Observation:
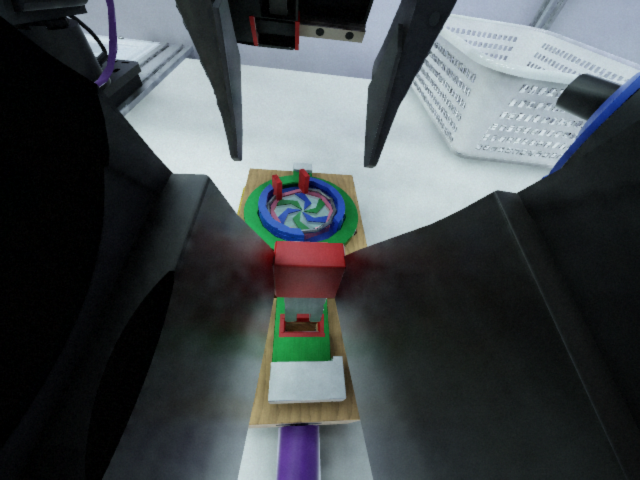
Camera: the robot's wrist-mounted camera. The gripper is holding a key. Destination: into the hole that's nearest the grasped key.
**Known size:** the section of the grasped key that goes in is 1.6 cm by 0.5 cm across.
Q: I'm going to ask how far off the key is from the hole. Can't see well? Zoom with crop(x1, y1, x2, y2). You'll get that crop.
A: crop(250, 240, 370, 360)
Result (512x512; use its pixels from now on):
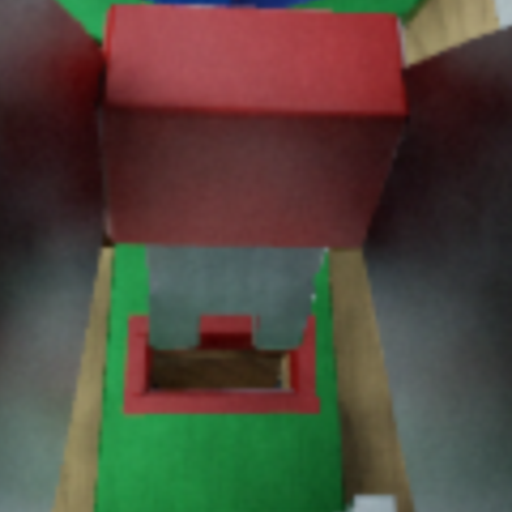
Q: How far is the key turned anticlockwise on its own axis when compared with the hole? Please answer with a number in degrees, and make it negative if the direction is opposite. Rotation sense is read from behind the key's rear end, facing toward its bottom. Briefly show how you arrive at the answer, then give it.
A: Across its bottom, its midline runs from (157, 338) to (289, 339)
Matched to the hole, that would run from (157, 339) to (289, 338)
So it's rolled about 1° clockwise
Answer: -1
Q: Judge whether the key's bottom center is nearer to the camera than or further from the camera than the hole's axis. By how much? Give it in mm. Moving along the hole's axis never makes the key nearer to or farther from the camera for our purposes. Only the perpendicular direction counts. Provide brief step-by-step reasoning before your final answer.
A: Bottom at (224, 338), hole at (221, 362)
Gap along the axis ≈ 13.6 mm
Pushed straight in, it lands at (217, 382)
Its miss has a component of 19.7 px nearer to the camera
Scale that way ≈ 8.33 px/mm
Offset = 19.7 / 8.33 = 2.4 mm
Answer: 2.4 mm nearer
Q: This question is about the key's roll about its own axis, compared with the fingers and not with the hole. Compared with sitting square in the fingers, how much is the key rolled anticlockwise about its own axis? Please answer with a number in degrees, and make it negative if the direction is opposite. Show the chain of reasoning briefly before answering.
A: Across its bottom, its midline runs from (157, 338) to (289, 339)
Square in the fingers, that would run from (157, 336) to (289, 340)
So it's rolled about 1° anticlockwise
Answer: 1
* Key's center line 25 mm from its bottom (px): (236, 232)
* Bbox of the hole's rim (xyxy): [147, 336, 294, 390]
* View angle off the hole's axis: 20°
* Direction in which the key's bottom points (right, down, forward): [-0.10, 0.64, 0.76]
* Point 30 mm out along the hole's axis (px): (237, 253)
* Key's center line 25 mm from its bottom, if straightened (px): (238, 234)
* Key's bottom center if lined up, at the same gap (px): (228, 318)
